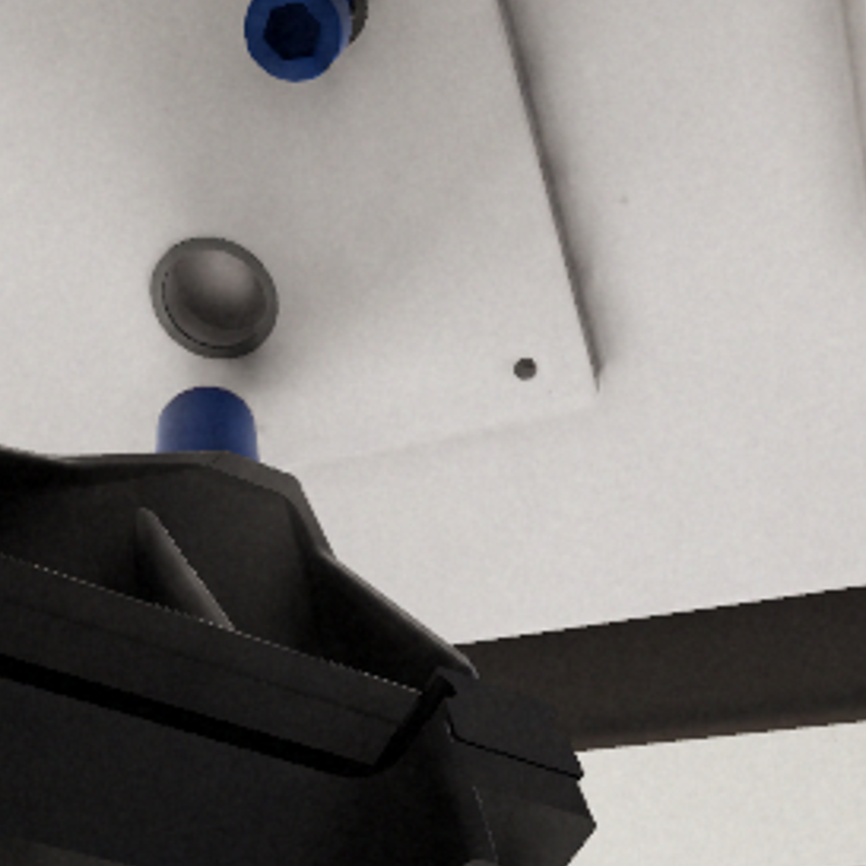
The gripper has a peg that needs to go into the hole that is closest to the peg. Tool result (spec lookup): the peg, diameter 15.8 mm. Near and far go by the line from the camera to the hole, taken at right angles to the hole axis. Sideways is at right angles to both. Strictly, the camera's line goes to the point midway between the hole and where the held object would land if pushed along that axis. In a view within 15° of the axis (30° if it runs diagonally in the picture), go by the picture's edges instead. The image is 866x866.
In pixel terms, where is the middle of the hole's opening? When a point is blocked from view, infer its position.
(213, 299)
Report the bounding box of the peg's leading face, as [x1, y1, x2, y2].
[156, 384, 255, 472]
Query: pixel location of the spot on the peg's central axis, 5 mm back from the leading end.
(207, 443)
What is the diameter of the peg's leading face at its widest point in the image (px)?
99
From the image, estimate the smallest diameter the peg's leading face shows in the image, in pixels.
87
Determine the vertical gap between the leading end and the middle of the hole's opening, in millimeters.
10.3
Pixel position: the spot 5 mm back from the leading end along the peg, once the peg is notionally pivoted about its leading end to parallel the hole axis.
(197, 444)
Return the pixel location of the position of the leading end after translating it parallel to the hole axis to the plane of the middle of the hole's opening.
(223, 399)
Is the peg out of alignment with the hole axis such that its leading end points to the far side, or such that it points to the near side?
far side
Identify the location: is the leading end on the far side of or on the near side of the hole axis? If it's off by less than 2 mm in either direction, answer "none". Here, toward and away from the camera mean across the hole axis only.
far side
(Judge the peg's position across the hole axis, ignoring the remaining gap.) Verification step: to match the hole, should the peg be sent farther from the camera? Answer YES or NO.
NO
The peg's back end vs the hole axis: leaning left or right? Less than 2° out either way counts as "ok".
right
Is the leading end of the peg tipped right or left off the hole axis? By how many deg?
13.3° left
